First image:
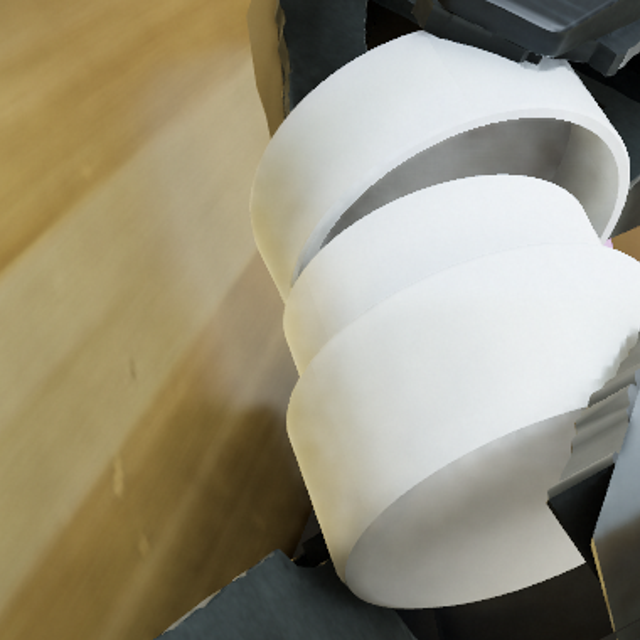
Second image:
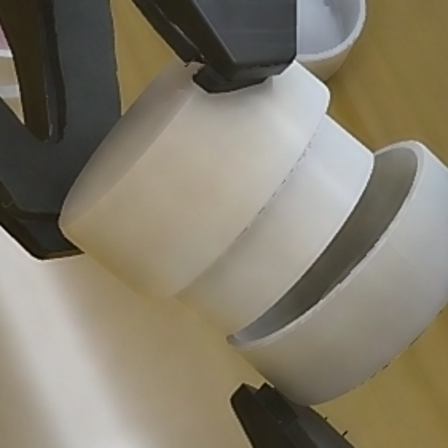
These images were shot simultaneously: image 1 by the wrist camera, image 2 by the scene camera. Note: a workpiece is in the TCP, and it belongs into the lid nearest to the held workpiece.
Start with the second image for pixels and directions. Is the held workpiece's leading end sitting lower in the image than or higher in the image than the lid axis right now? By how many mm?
2.4 mm lower
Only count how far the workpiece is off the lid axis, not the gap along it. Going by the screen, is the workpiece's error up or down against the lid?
The error is down on the screen.
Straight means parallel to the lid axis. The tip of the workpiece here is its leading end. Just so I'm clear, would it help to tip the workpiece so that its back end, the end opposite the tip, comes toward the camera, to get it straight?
Yes
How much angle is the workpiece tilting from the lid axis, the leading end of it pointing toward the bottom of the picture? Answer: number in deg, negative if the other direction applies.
-3
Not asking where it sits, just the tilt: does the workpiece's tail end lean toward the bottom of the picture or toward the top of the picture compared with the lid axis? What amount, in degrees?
3° down
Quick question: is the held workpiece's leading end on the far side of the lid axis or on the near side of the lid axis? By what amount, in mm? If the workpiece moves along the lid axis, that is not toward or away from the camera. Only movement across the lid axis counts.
2.9 mm to the far side
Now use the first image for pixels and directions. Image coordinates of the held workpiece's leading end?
(440, 285)
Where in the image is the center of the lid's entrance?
(467, 249)
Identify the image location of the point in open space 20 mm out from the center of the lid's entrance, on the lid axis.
(570, 423)
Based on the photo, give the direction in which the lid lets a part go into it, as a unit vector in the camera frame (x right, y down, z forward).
[-0.45, -0.78, 0.44]
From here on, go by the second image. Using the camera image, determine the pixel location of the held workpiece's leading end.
(293, 242)
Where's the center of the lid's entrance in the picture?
(323, 243)
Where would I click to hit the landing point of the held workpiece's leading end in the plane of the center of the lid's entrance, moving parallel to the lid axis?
(304, 252)
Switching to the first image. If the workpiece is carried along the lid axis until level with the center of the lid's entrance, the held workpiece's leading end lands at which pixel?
(432, 271)
